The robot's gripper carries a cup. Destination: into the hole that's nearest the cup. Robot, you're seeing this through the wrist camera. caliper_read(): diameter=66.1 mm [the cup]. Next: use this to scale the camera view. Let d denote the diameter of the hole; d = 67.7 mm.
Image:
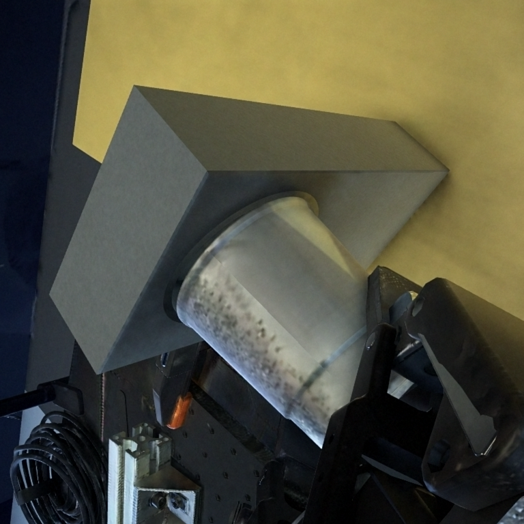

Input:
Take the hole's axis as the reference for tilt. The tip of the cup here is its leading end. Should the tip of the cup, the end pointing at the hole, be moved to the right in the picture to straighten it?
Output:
Yes
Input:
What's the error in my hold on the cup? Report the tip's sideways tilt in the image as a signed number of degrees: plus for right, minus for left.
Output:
-4°
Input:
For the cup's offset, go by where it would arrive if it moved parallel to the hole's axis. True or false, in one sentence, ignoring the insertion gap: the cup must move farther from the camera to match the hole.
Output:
True, it must move farther from the camera.
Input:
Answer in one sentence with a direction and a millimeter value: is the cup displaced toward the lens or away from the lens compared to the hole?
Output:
It is displaced 8.7 mm toward the lens.
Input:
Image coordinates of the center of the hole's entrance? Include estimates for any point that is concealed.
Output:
x=245, y=261
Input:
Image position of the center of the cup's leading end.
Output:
x=247, y=263
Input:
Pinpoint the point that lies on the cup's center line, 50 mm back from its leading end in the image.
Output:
x=338, y=359
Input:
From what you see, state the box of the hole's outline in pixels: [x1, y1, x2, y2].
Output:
[172, 198, 311, 317]
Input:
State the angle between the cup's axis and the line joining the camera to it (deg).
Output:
66°
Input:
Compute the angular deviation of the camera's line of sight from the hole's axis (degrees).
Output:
66°
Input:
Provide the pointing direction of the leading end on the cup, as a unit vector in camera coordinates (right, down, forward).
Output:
[-0.64, -0.66, 0.39]
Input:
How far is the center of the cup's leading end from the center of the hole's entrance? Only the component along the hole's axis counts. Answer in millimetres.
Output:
5.0 mm
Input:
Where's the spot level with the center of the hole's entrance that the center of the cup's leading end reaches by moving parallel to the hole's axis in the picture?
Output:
x=239, y=254
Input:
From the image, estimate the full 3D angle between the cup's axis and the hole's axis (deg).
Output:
4°
